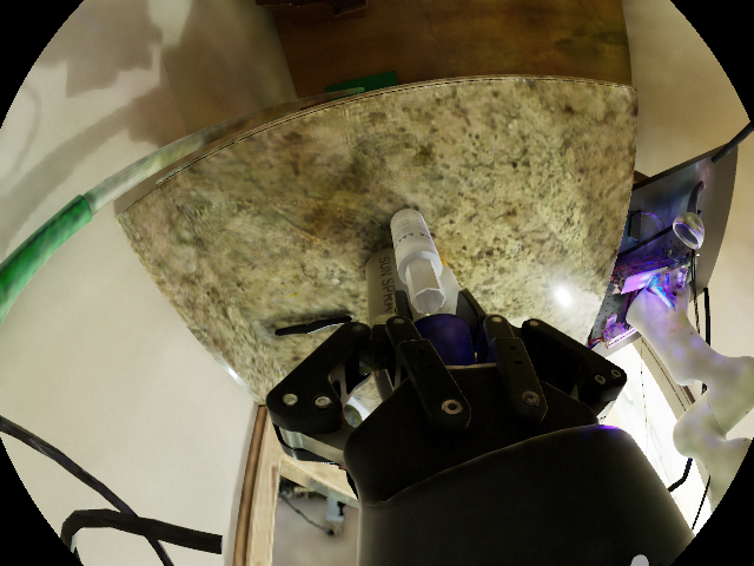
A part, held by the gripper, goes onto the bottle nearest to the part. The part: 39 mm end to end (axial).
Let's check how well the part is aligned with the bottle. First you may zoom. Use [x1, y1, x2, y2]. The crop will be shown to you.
[340, 230, 510, 400]
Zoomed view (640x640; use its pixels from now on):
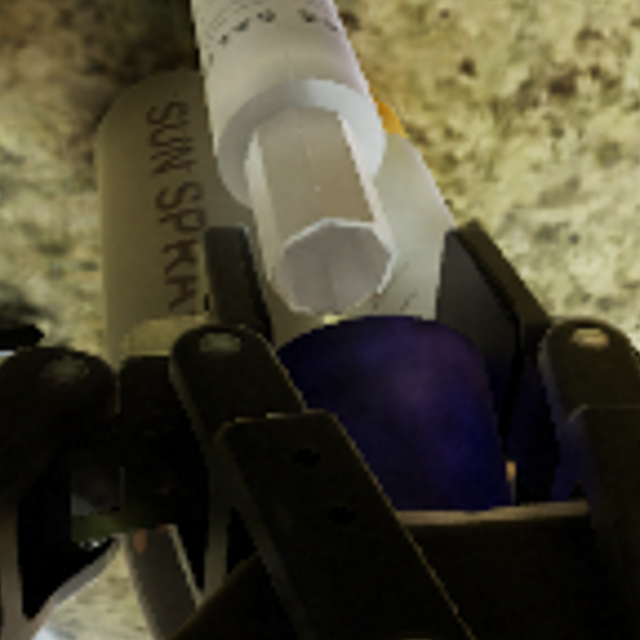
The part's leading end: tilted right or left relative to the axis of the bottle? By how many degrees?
right, 4°
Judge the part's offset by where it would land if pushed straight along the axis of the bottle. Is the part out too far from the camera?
No
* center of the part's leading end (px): (366, 390)
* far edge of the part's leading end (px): (382, 453)
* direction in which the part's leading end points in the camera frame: [0.02, -0.68, 0.73]
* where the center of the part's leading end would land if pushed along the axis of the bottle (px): (324, 228)
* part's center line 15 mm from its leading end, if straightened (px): (386, 471)
